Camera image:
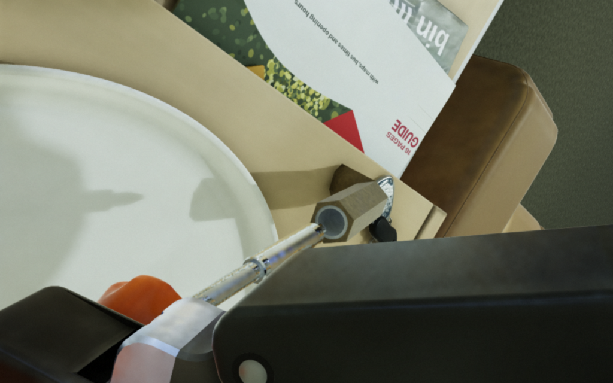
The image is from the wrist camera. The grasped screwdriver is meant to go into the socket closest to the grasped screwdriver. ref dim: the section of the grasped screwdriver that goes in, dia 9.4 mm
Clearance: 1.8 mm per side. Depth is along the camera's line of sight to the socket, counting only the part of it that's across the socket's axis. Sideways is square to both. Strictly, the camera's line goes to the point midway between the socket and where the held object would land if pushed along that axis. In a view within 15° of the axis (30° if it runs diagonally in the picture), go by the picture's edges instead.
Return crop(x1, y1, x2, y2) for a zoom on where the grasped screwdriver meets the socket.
crop(270, 150, 390, 270)
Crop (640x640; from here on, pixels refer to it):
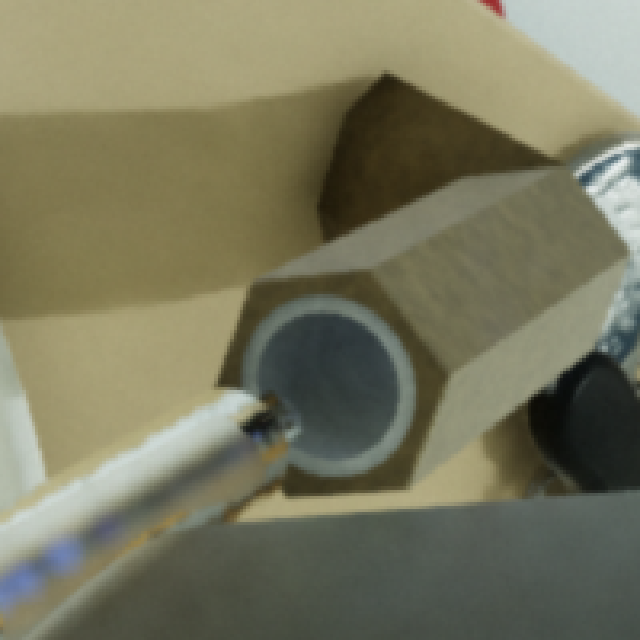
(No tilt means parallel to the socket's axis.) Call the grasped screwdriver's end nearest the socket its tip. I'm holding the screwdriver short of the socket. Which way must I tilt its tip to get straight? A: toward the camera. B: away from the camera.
B
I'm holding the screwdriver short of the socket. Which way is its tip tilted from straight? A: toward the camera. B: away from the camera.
A
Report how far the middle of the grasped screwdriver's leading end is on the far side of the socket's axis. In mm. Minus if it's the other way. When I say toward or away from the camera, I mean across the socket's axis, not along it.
-5.0
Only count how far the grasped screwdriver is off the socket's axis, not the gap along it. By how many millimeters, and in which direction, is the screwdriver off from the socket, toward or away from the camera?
5.0 mm toward the camera
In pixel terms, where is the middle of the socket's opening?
(327, 386)
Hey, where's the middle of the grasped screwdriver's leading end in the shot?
(292, 411)
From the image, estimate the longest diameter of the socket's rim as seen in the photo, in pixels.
152 px
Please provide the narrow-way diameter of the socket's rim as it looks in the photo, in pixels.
137 px
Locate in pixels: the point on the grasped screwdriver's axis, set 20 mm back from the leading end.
(181, 479)
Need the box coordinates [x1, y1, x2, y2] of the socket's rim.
[257, 312, 398, 460]
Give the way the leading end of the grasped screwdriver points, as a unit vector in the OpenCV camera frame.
[0.43, -0.19, 0.88]
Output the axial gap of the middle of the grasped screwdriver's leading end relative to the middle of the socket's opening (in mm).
19.2 mm
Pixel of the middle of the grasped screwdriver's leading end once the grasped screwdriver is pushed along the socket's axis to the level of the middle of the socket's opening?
(375, 360)
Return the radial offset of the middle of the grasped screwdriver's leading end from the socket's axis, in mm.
5.0 mm
